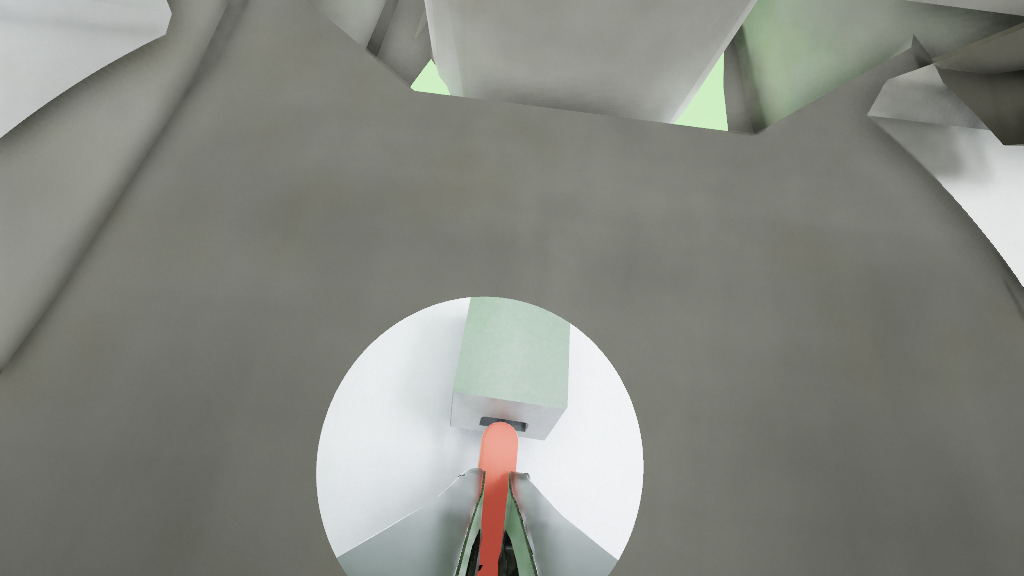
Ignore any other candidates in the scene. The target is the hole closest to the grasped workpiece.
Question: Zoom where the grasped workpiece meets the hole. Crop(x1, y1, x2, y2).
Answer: crop(410, 356, 630, 576)
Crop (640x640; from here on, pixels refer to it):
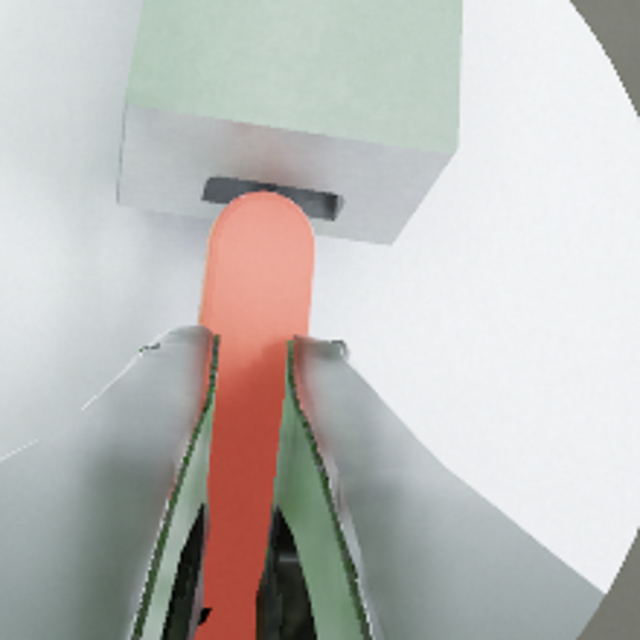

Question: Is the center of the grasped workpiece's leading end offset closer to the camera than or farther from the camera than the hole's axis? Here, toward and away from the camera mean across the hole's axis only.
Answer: Closer

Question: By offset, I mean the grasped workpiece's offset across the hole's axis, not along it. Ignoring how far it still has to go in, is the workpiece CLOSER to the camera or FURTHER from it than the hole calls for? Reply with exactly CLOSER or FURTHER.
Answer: CLOSER

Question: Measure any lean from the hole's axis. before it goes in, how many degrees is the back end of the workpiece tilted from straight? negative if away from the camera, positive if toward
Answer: -11°

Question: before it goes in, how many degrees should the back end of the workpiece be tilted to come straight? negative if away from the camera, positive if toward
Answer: +11°

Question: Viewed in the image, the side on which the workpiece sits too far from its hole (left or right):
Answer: Left

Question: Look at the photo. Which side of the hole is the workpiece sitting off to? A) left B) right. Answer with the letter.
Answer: A

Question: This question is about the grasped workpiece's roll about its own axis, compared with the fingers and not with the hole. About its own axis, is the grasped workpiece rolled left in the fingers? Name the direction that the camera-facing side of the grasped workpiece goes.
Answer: No

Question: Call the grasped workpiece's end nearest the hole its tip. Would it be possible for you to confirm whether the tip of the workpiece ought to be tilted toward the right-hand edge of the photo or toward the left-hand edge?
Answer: It ought to be tilted toward the right-hand edge.

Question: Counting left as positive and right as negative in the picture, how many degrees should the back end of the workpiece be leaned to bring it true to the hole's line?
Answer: 2°
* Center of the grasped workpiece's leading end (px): (266, 193)
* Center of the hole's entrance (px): (273, 198)
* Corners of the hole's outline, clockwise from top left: (207, 174), (348, 195), (335, 221), (200, 201)
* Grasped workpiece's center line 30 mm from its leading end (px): (231, 579)
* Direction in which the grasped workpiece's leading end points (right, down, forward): [0.08, -0.90, 0.42]

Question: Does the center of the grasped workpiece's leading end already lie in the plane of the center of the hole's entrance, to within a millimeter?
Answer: Yes
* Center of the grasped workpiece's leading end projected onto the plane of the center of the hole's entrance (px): (266, 185)
